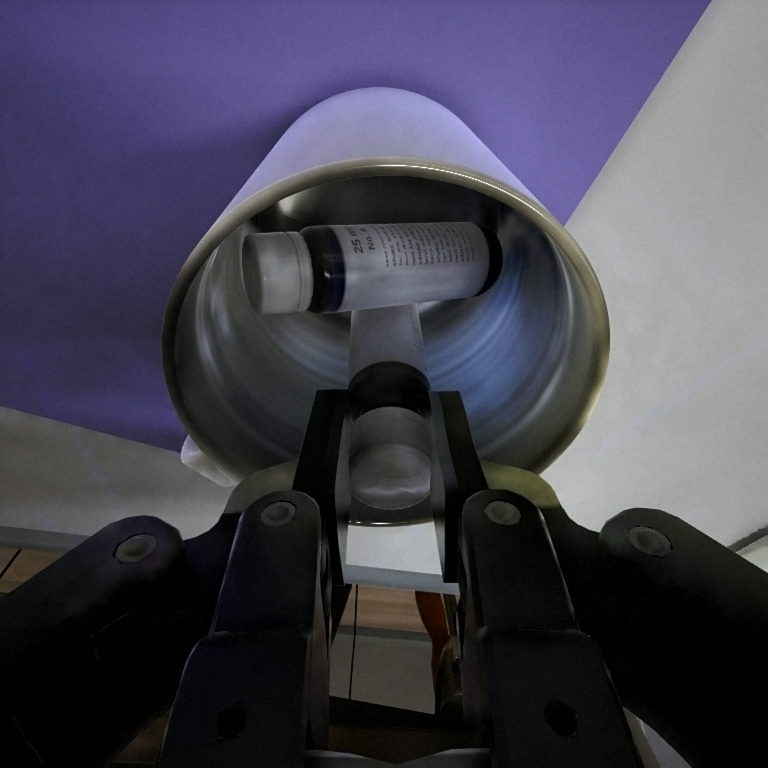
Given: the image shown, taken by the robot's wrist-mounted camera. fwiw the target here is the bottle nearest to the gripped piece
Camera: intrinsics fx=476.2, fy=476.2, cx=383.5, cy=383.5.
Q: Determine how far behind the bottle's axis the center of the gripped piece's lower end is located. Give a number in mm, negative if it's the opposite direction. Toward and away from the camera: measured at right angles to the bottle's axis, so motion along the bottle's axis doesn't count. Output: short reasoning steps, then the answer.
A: Leading end at (390, 440), bottle at (390, 429)
Gap along the axis ≈ 5.5 mm
Pushed straight on, it lands at (389, 425)
Its miss has a component of 4.4 px toward the viewer
Scale that way ≈ 2.87 px/mm
Offset = 4.4 / 2.87 = 1.5 mm
Final answer: -1.5
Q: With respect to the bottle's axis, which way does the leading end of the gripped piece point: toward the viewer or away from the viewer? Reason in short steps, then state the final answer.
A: Leading end at (390, 440)
10 mm back along its center line: (391, 468)
If it were straight, that would be at (391, 470)
The difference has a component of 1.5 px toward the viewer
At about 2.98 px/mm, that's 1.5 / 2.98 = 0.5 mm
Its back end leans asin(0.5 / 10) = 3° that way, so its leading end points away from the viewer
Final answer: Away
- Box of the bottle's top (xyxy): [360, 406, 421, 451]
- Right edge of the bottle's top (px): (421, 428)
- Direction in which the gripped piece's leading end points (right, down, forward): [0.00, -0.56, 0.83]
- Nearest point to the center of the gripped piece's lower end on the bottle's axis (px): (391, 444)
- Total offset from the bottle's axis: 1.6 mm
